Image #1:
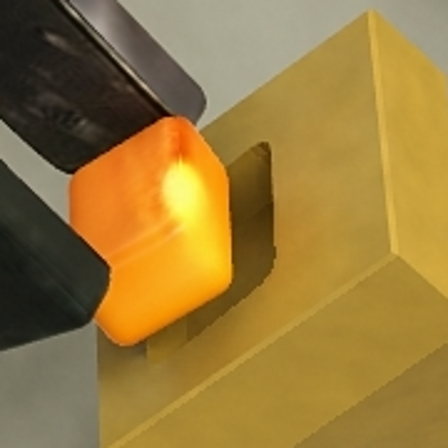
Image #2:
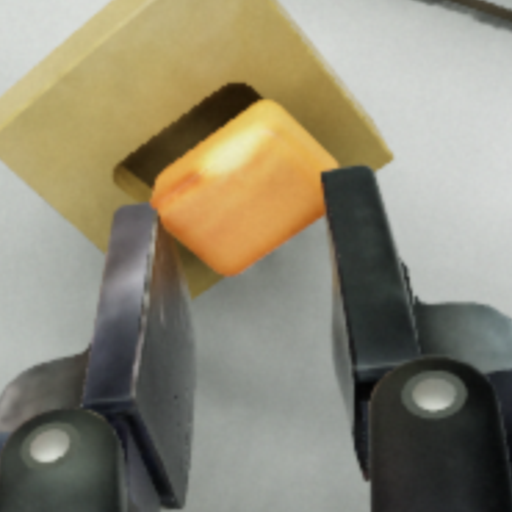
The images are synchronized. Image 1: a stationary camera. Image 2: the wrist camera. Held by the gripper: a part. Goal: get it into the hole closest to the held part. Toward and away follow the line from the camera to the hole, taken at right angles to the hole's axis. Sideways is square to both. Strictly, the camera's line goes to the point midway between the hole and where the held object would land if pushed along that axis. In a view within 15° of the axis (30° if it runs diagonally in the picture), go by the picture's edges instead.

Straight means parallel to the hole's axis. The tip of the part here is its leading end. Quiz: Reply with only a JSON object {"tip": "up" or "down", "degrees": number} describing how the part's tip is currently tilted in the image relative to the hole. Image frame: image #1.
{"tip": "down", "degrees": 8}

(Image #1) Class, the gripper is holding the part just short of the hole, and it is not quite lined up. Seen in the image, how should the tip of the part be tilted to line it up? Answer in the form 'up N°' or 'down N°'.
up 8°

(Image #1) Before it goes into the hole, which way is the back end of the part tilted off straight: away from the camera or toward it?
The back end is tilted 5° toward the camera.

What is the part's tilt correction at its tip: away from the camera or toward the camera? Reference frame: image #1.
The tip needs 5° toward the camera.

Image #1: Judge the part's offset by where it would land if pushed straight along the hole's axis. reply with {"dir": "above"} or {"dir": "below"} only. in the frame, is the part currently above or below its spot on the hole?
{"dir": "below"}

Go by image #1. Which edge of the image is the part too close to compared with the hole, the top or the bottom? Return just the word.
bottom

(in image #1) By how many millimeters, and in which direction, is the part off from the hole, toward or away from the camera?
2 mm toward the camera

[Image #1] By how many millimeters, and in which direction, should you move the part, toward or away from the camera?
2 mm away from the camera

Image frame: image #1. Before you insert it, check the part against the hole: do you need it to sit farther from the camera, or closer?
Farther
